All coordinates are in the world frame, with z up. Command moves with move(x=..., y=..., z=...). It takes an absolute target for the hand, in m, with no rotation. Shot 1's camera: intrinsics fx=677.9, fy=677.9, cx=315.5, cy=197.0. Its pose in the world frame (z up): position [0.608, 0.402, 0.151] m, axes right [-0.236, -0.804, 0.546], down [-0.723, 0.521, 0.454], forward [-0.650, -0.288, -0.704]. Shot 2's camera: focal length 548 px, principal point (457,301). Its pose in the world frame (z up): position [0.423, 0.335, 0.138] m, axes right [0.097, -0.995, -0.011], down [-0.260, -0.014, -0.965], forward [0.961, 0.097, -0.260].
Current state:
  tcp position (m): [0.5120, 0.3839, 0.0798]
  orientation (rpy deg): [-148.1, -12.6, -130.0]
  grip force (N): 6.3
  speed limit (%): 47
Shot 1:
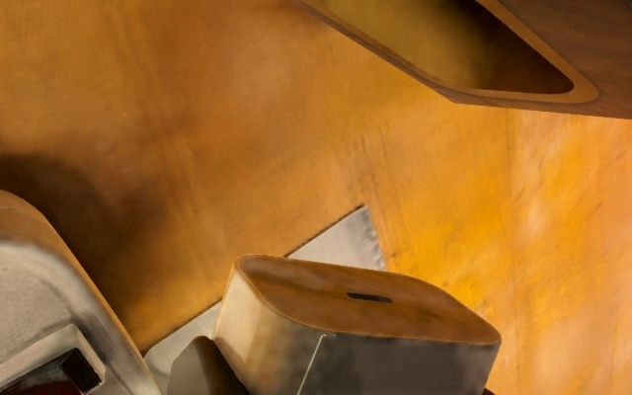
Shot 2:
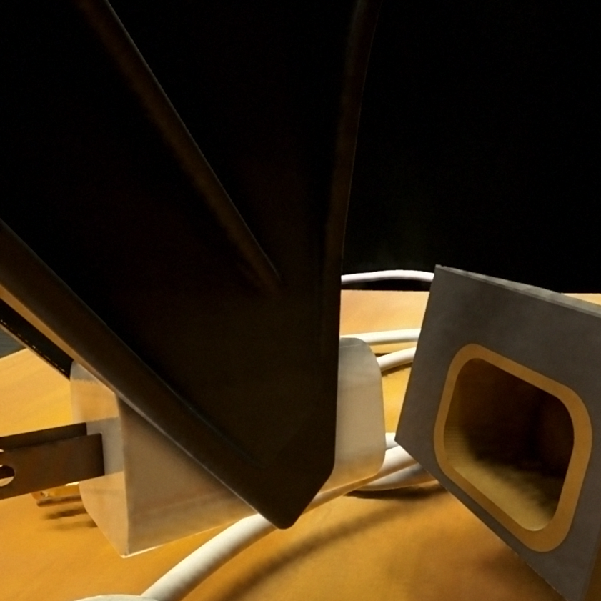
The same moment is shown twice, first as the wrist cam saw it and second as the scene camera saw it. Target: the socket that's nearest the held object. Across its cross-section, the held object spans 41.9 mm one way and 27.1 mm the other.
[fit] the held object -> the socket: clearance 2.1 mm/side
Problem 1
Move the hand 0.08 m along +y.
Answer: move(x=0.5120, y=0.4639, z=0.0798)
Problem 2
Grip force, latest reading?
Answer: 6.3 N
